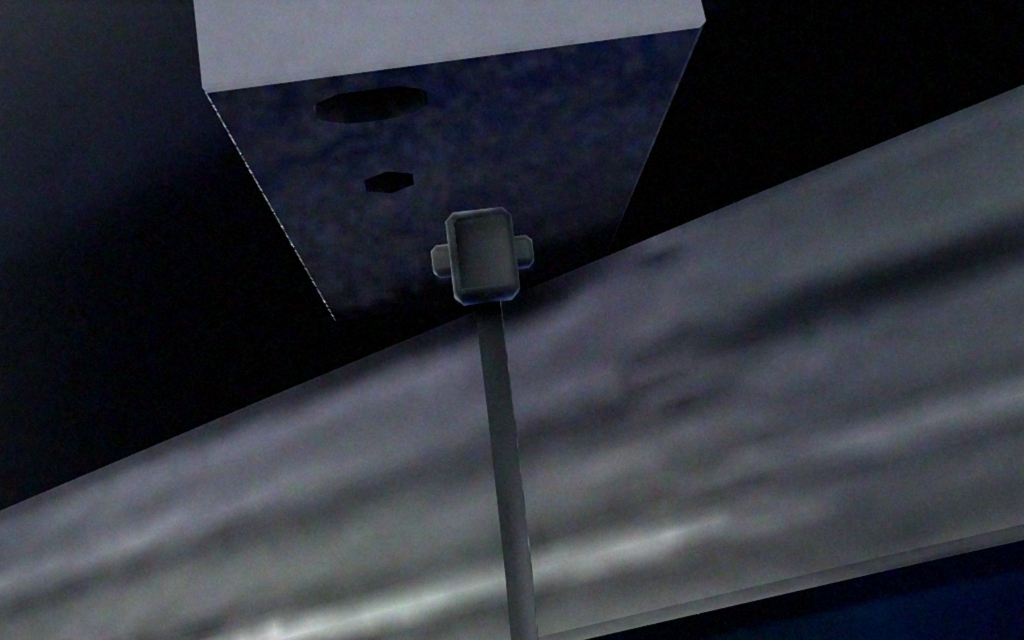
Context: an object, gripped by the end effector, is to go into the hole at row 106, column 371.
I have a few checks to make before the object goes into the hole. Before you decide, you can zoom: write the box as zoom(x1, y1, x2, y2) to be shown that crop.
zoom(150, 10, 720, 580)
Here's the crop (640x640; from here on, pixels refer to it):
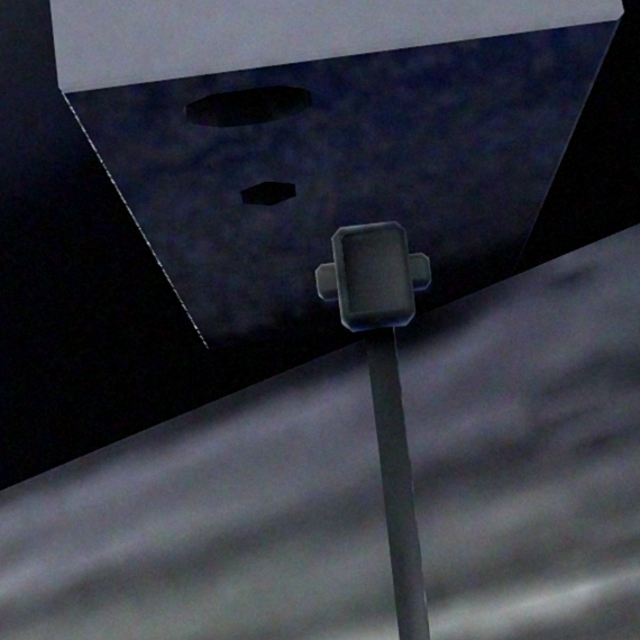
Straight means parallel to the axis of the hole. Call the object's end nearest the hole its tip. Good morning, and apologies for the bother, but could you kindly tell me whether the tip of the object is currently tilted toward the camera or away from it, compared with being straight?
Toward
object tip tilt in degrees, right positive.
5
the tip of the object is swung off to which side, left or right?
right
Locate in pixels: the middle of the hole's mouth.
(249, 107)
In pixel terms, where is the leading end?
(368, 227)
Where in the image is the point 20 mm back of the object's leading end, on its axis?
(382, 434)
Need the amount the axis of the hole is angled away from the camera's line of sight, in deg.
63°
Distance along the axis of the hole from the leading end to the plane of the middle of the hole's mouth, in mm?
14.3 mm
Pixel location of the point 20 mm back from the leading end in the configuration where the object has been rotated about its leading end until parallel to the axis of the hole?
(402, 429)
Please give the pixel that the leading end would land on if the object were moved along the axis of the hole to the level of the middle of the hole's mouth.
(345, 93)
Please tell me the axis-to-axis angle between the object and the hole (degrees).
9°
